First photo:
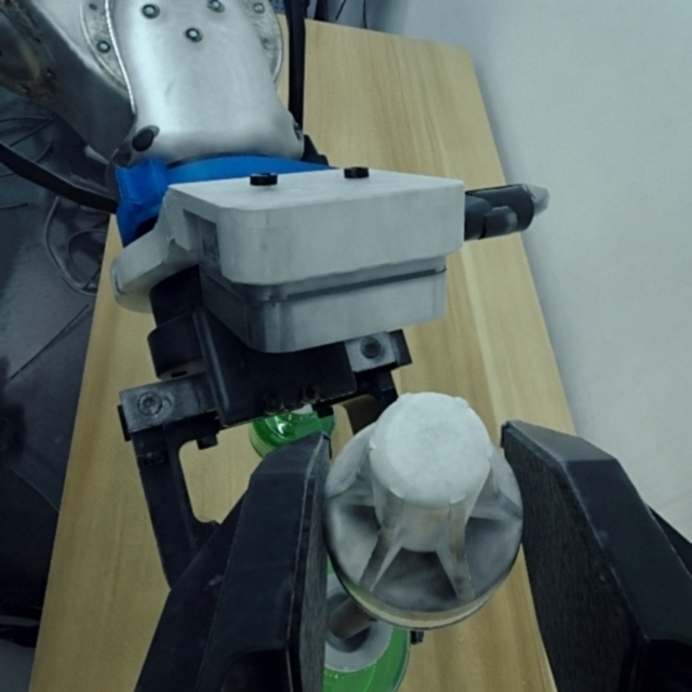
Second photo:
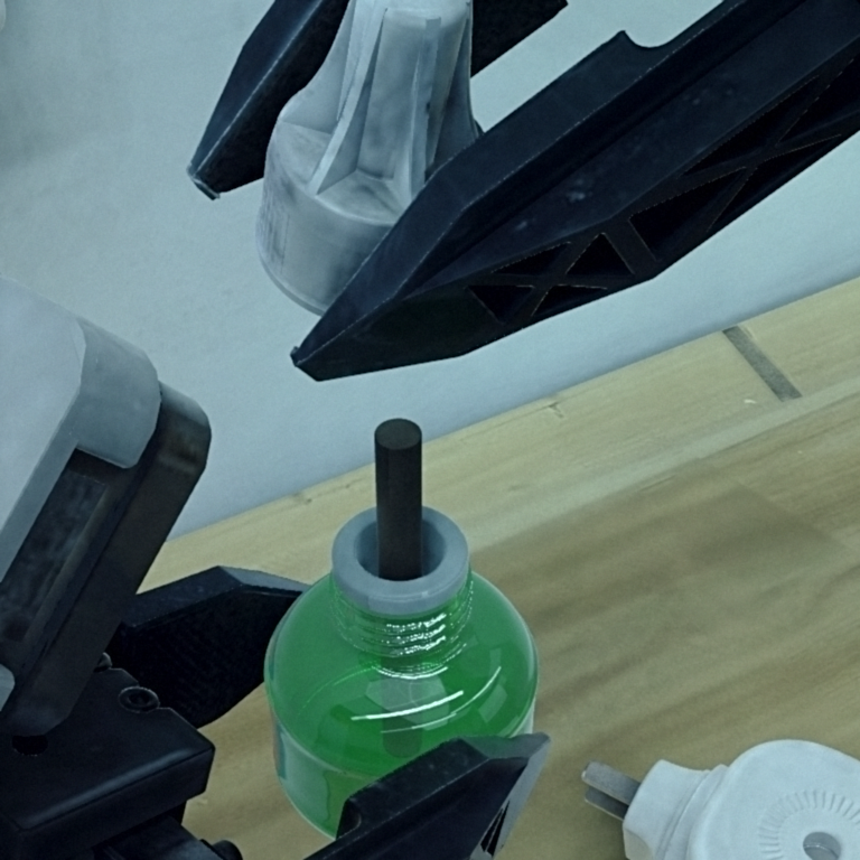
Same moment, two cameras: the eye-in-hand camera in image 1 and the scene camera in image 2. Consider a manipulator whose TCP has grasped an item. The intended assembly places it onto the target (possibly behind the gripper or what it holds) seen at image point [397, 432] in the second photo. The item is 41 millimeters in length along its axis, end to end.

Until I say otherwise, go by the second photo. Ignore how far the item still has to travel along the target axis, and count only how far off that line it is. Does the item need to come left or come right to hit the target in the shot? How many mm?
Right, 3.6 mm
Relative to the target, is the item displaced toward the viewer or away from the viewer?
Toward the viewer
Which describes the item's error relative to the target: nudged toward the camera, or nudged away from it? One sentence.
It's nudged toward the camera.
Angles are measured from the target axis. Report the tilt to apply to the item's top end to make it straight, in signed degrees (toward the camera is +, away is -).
-13°
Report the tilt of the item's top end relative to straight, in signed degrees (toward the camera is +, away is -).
+13°
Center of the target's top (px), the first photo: [373, 601]
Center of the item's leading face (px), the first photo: [417, 531]
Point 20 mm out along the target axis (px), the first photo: [402, 581]
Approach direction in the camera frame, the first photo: [-0.21, 0.51, 0.83]
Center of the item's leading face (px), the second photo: [365, 244]
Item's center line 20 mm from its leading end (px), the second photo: [388, 126]
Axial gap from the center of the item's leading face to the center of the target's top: 34.3 mm
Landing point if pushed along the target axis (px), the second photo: [373, 448]
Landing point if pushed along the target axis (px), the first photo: [365, 576]
